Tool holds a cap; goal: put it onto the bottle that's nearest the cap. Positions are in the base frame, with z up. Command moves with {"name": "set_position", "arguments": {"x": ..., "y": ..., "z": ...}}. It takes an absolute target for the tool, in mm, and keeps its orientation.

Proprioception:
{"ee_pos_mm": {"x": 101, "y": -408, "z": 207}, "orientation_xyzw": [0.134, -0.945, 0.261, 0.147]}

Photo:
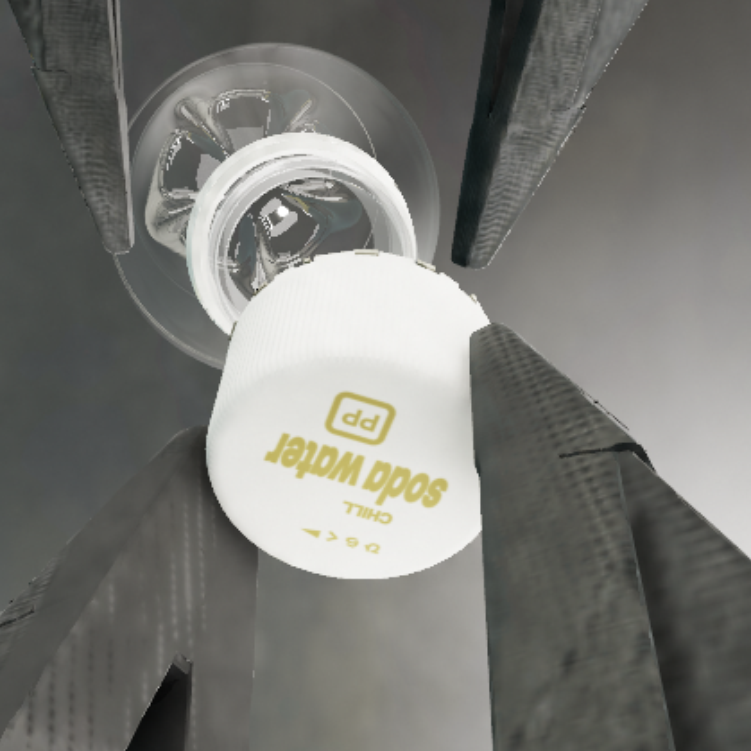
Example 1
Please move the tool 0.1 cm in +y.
{"name": "set_position", "arguments": {"x": 101, "y": -407, "z": 207}}
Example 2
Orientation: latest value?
[0.134, -0.945, 0.261, 0.147]
